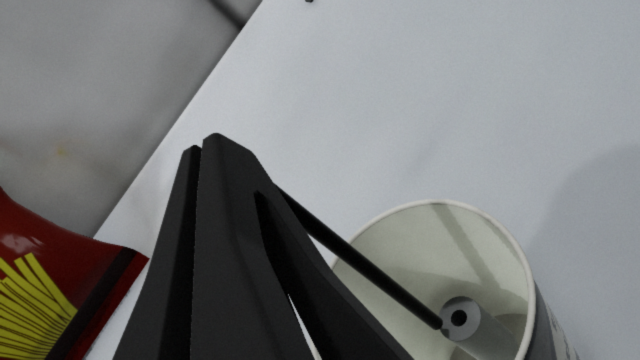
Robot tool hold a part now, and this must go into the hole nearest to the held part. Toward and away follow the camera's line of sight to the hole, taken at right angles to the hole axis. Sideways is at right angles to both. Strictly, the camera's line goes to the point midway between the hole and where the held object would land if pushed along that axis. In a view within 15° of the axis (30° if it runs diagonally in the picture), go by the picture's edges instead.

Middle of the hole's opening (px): (458, 318)
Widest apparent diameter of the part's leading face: 14 px
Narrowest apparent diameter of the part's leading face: 12 px
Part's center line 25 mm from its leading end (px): (404, 298)
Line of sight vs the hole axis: 31°
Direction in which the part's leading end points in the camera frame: [0.53, 0.48, 0.70]
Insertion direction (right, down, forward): [0.57, 0.47, 0.67]

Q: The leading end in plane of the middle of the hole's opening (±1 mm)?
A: No
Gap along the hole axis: 6.3 mm
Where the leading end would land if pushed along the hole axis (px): (444, 329)

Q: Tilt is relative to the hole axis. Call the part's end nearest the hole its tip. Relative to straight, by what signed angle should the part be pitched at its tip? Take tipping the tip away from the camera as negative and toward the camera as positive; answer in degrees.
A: +2°

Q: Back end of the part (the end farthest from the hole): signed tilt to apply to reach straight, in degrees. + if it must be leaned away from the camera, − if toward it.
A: 2°

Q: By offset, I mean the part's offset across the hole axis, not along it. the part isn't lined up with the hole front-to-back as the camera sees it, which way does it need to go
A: forward, toward the camera
